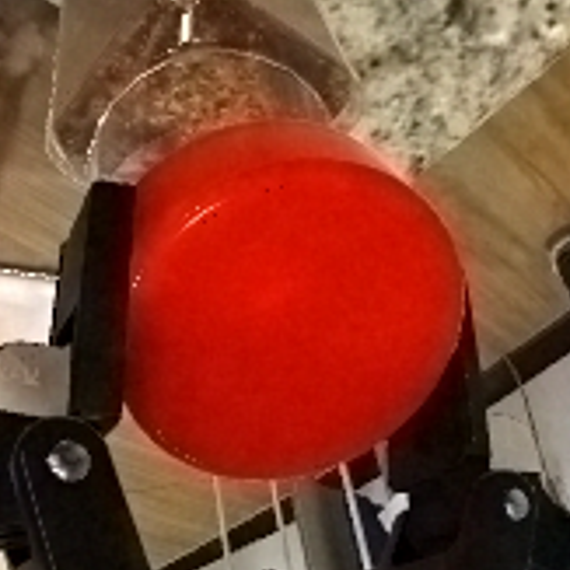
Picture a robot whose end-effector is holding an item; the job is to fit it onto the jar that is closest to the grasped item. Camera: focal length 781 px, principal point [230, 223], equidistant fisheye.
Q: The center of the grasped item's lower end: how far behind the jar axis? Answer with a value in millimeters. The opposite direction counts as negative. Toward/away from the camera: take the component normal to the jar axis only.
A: -3.6
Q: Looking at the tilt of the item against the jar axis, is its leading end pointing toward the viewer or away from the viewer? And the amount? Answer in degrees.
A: 18 degrees away
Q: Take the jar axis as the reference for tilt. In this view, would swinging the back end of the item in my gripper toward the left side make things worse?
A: No
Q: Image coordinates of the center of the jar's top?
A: [226, 227]
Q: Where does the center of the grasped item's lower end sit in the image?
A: [264, 278]
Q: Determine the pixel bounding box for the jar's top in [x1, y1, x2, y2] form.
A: [94, 117, 355, 314]
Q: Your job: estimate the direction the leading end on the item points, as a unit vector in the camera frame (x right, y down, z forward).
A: [-0.22, -0.37, 0.90]
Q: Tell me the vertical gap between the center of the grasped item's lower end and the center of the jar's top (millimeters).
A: 18.6
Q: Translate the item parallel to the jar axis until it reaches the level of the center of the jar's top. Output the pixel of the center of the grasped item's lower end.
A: [248, 208]
